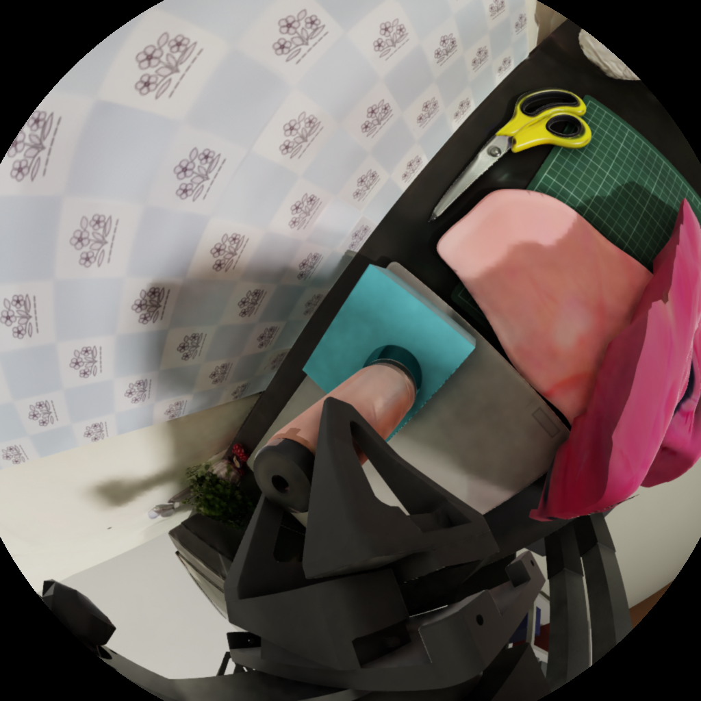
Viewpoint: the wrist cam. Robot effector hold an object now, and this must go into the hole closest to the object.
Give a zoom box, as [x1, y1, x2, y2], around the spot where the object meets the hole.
[230, 270, 450, 490]
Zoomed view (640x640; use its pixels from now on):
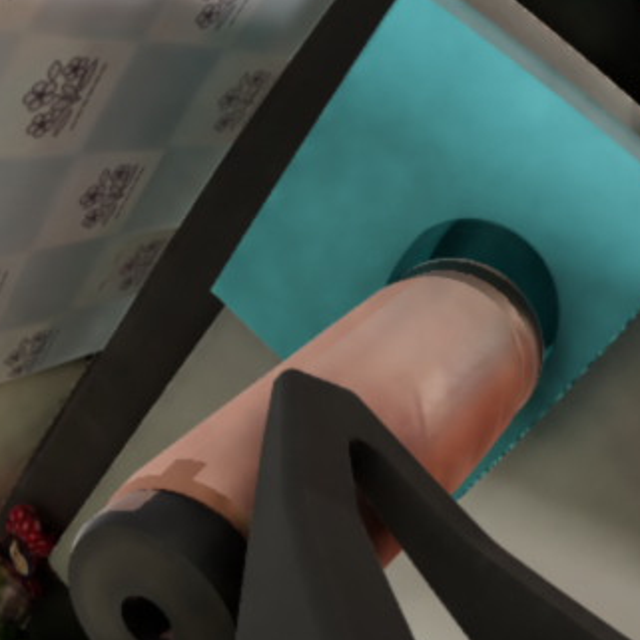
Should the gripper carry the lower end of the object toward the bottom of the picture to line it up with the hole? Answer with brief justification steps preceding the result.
Leading end at (456, 346), hole at (468, 310)
Gap along the axis ≈ 6.5 mm
Pushed straight in, it lands at (464, 338)
Its miss has a component of 28.8 px toward the bottom of the picture
Scale that way ≈ 3.61 px/mm
Offset = 28.8 / 3.61 = 8.0 mm
Answer: no
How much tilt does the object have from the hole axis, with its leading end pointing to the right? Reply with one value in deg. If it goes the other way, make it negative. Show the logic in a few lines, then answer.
Leading end at (456, 346)
50 mm back along its center line: (377, 418)
If it were straight, that would be at (374, 418)
The difference has a component of 3.2 px to the right
At about 4.57 px/mm, that's 3.2 / 4.57 = 0.7 mm
Its rear end leans asin(0.7 / 50) = 1° that way, so its leading end points to the left
Answer: -1
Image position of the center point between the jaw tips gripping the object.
(243, 456)
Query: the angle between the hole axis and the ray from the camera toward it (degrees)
24°
